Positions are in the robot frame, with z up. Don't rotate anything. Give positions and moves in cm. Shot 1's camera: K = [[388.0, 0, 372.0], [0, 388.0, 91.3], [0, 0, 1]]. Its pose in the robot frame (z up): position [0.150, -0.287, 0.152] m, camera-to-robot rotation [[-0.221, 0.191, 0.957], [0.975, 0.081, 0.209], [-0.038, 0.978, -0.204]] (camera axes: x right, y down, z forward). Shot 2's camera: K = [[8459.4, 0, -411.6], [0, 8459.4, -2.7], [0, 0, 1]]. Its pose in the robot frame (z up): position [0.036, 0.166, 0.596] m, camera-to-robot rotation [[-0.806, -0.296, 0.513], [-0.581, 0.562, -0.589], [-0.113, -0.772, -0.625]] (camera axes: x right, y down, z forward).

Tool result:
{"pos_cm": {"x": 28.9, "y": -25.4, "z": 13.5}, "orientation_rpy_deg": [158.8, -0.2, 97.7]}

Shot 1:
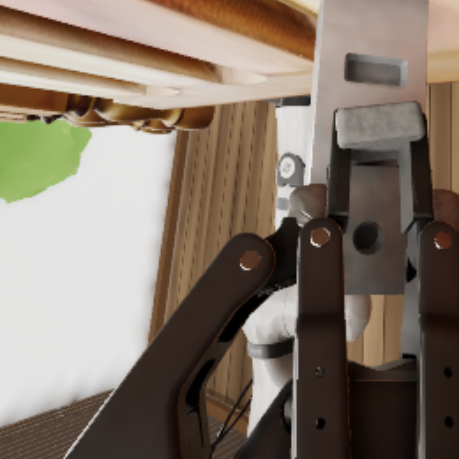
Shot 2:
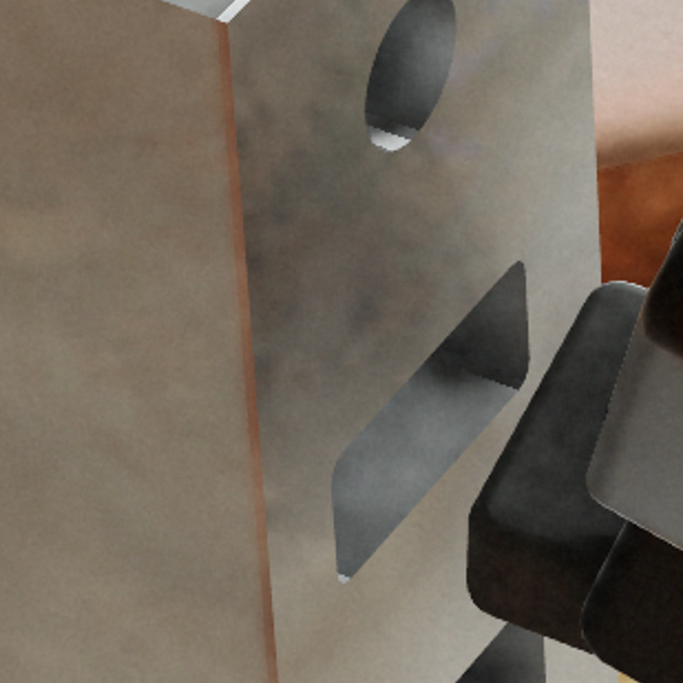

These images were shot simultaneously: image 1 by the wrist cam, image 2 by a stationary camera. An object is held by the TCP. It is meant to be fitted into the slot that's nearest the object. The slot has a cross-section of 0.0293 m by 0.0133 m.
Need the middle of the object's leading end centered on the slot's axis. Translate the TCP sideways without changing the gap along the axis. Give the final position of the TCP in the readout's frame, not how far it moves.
{"x": 28.9, "y": -25.1, "z": 13.6}
